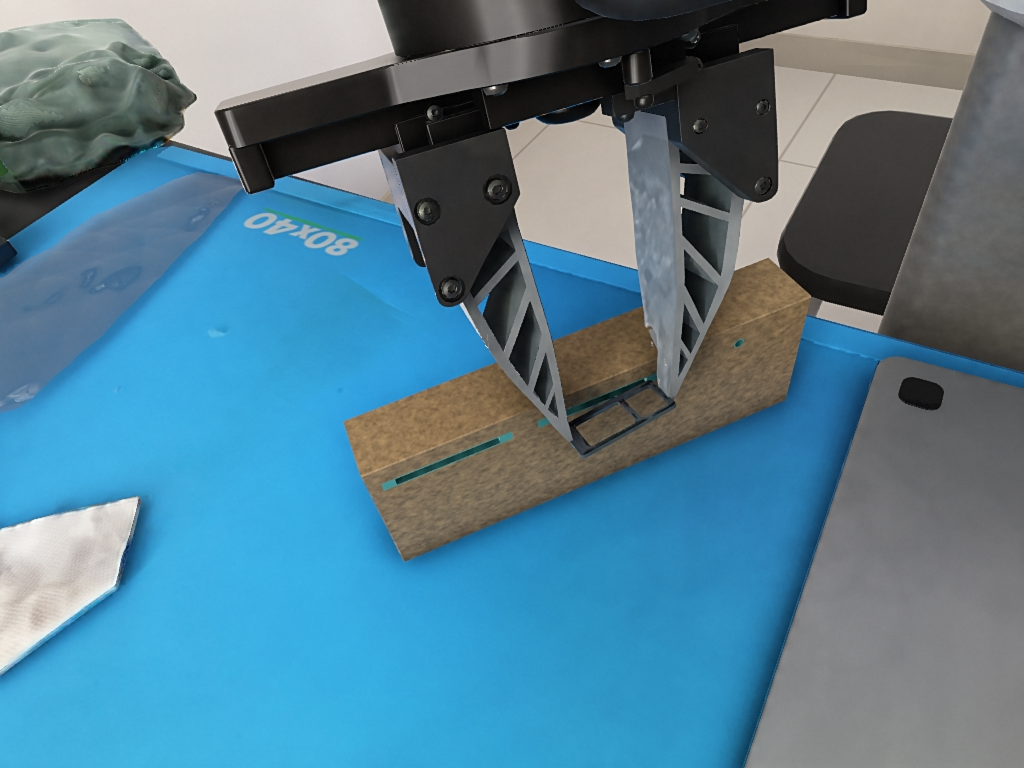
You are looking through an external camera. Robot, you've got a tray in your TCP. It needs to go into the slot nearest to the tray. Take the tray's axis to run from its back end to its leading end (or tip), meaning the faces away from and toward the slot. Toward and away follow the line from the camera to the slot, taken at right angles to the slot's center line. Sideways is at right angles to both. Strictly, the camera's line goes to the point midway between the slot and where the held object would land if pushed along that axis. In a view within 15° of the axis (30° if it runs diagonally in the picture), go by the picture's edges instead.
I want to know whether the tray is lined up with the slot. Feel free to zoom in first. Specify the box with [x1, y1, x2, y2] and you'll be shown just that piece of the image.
[500, 280, 700, 480]
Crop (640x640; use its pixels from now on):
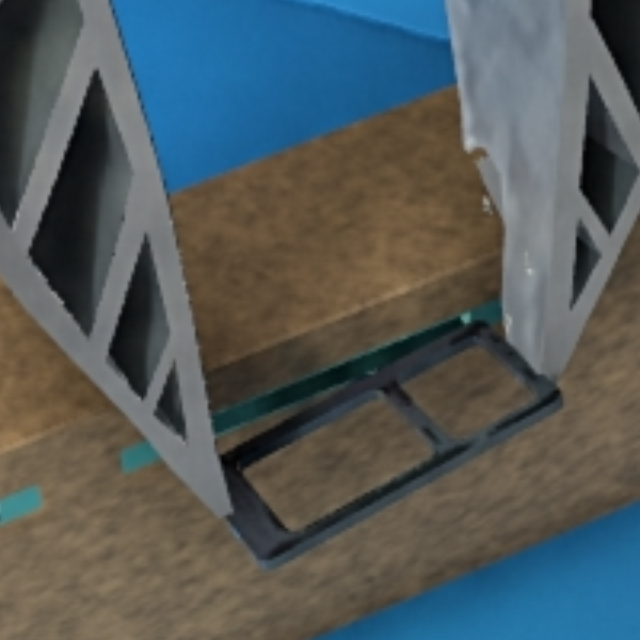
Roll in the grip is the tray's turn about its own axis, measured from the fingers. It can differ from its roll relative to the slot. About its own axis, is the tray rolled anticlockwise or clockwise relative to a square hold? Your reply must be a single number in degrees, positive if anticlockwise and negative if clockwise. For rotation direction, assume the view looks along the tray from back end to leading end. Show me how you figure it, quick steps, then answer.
Across its leading end, its midline runs from (192, 475) to (481, 321)
Square in the fingers, that would run from (187, 456) to (484, 340)
So it's rolled about 9° anticlockwise
=> 9
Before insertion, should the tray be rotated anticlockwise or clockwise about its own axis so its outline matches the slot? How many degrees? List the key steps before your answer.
Across its leading end, its midline runs from (192, 475) to (481, 321)
Matched to the slot, that would run from (187, 459) to (484, 337)
So it's rolled about 8° anticlockwise
=> 8 deg clockwise
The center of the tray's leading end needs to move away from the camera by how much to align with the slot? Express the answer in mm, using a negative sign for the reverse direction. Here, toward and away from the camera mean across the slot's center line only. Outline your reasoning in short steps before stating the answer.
Leading end at (337, 397), slot at (317, 383)
Gap along the axis ≈ 4.4 mm
Pushed straight in, it lands at (316, 366)
Its miss has a component of 15.4 px nearer to the camera
Scale that way ≈ 6.32 px/mm
Offset = 15.4 / 6.32 = 2.4 mm
=> 2.4
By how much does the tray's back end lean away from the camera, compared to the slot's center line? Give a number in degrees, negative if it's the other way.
-9
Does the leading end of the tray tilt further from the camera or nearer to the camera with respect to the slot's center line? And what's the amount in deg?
9 deg further
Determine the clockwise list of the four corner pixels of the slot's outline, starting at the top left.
(160, 437), (469, 312), (469, 331), (162, 456)
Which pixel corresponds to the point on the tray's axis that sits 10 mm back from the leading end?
(389, 461)
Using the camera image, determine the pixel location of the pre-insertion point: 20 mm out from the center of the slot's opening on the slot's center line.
(420, 536)
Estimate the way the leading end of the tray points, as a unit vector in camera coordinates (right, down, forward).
[-0.35, -0.54, 0.77]
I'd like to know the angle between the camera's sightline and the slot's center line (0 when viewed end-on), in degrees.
54
